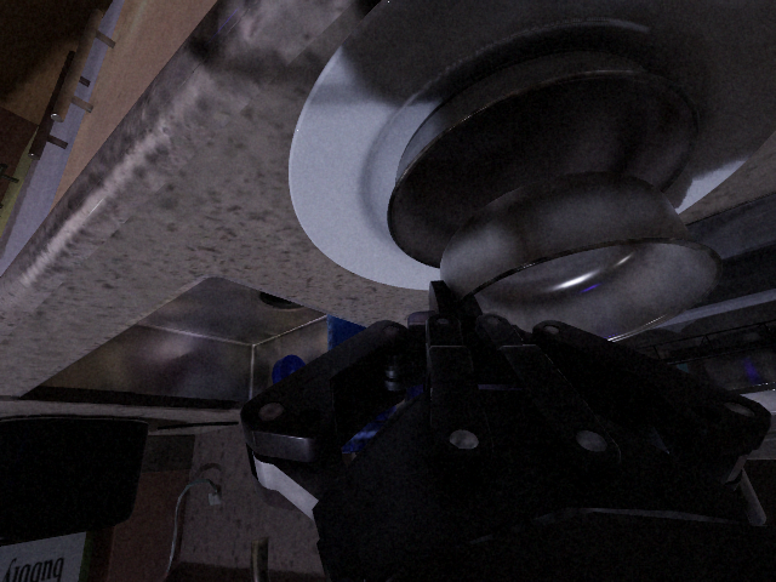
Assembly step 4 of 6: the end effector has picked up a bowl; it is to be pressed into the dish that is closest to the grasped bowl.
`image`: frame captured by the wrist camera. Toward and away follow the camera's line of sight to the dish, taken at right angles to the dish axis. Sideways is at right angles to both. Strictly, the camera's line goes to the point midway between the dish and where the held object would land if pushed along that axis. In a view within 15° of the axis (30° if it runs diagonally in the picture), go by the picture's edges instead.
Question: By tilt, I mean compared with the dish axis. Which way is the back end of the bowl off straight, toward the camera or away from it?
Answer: Toward the camera, by 5°.
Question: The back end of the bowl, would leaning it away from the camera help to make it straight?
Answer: Yes
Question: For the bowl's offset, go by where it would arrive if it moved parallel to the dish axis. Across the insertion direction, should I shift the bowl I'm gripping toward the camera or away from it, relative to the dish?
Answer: I should shift it toward the camera.
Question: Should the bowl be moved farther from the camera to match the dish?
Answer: No
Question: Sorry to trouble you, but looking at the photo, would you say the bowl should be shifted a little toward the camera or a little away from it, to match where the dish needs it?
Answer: toward
